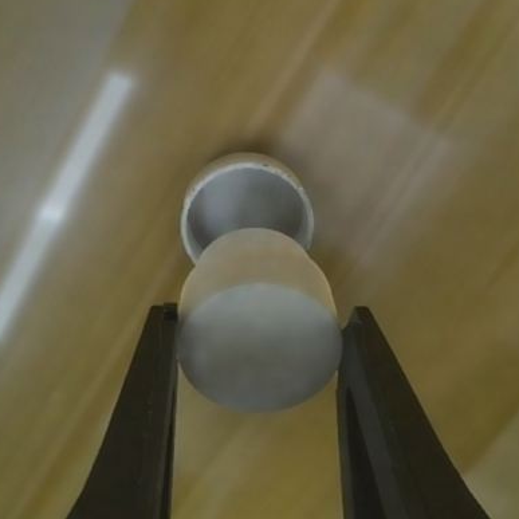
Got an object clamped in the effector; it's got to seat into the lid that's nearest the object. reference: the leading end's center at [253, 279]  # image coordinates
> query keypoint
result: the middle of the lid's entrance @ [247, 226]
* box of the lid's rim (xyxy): [186, 168, 308, 282]
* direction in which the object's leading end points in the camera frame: [0.01, -0.36, 0.93]
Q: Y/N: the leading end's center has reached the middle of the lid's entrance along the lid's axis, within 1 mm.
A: no
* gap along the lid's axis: 9 mm
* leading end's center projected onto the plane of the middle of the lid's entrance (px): [251, 263]
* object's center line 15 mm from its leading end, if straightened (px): [258, 314]
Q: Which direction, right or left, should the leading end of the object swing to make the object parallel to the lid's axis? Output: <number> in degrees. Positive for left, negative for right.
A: +2
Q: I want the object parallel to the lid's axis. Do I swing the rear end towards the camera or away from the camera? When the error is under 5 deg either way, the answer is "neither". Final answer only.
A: towards
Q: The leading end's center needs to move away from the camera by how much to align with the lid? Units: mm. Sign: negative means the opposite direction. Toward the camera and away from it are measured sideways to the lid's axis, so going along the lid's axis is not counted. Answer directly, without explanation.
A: -10
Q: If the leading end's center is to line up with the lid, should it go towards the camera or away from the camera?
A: towards
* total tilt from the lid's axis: 8 deg
